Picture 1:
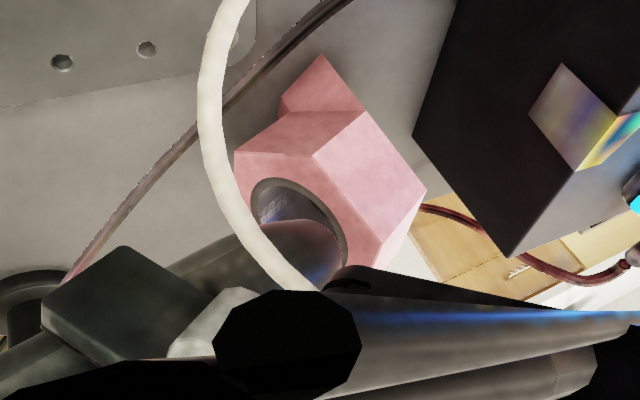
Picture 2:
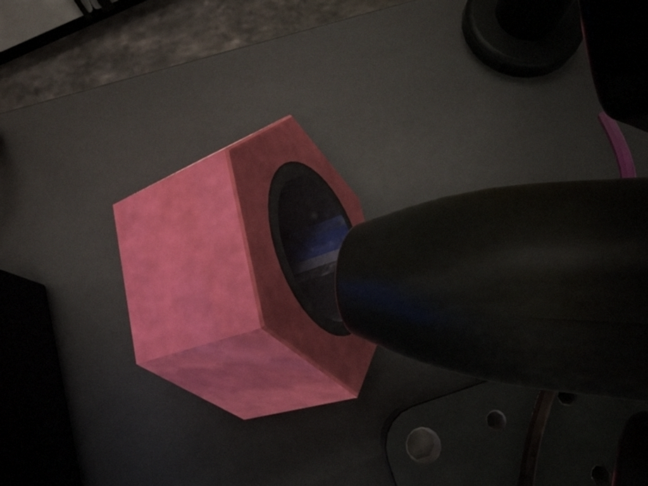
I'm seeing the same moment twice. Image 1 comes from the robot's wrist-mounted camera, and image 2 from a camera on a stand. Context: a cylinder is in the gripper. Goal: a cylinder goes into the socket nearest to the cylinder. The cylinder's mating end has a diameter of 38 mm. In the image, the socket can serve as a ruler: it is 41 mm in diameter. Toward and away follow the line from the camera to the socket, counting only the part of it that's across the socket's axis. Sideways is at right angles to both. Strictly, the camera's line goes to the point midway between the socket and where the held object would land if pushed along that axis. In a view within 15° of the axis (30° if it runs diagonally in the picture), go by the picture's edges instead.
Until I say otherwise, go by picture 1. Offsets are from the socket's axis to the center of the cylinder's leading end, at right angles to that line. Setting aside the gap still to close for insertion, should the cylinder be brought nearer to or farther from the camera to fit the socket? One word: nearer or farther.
farther
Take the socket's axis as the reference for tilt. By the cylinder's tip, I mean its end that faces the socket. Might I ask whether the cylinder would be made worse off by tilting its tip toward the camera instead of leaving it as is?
No
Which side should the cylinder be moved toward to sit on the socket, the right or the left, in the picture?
left
